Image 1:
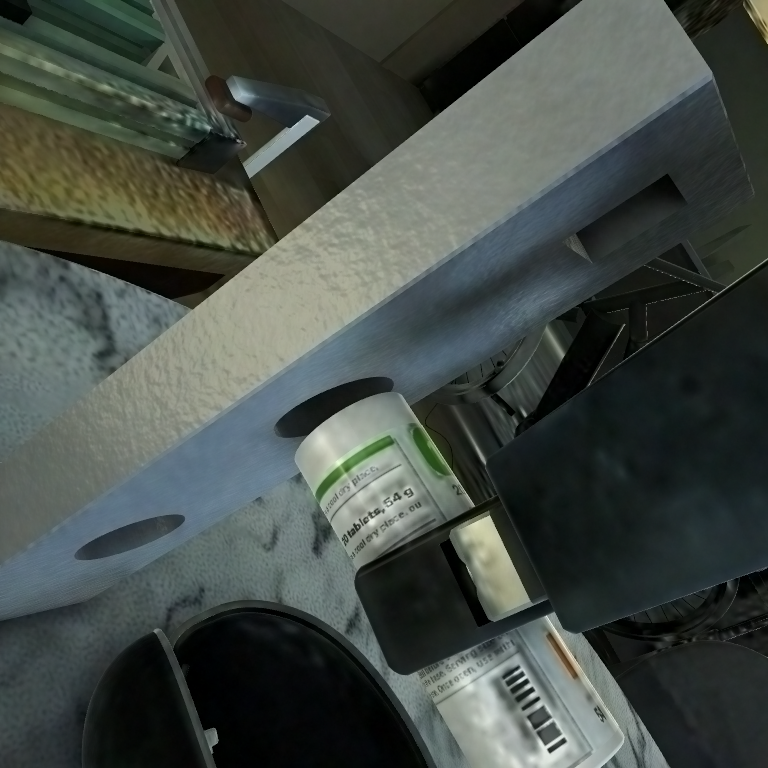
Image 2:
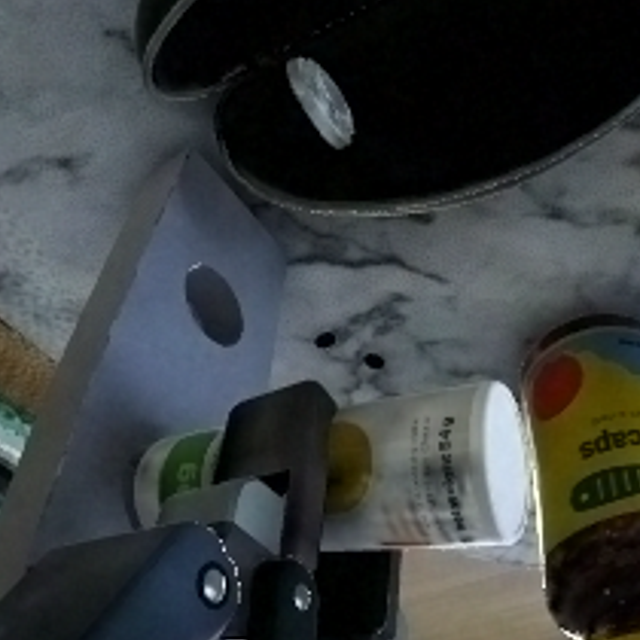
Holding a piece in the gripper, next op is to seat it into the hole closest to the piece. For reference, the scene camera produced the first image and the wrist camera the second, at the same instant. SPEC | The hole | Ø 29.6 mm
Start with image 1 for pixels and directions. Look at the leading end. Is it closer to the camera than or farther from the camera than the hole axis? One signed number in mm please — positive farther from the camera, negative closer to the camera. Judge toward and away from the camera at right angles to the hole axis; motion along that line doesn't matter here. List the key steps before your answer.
Image 1: leading end at (349, 430), hole at (334, 408)
Image 2: leading end at (178, 494), hole at (165, 499)
Let g be the gap along the axis, d the offset away from image 1's camera, and s the offset to the right in image 1
s ≈ 1.3 mm
In image 1 it looks 5.9 mm out along the axis: 0.96 g + 0.28 d = 5.9
In image 2 it looks -0.4 mm across the axis (down is positive): -0.94 d + 0.34 s = -0.4
Solving: g = 5.9 mm, d = 0.9 mm
So: 0.9

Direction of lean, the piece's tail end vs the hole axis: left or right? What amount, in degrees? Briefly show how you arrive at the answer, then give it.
Leading end at (349, 430)
50 mm back along its center line: (471, 626)
If it were straight, that would be at (441, 643)
The difference has a component of 33.4 px right
At about 4.83 px/mm, that's 33.4 / 4.83 = 6.9 mm
Its tail end leans asin(6.9 / 50) = 8° that way, so its leading end points left
So: 8° right

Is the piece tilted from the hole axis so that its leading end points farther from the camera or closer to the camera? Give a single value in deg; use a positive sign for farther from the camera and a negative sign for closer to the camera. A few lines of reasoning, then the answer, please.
If it were straight, the piece would be seen about 76° from end-on
It's seen about 71° from end-on
Its tail end leans 76 - 71 = 5° closer to the camera, so its leading end points farther from the camera
So: 5
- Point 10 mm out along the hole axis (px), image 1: (351, 447)
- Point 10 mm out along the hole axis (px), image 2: (194, 491)
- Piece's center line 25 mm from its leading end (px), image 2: (255, 486)
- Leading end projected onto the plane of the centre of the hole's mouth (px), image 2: (161, 498)
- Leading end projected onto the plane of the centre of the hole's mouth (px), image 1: (340, 407)
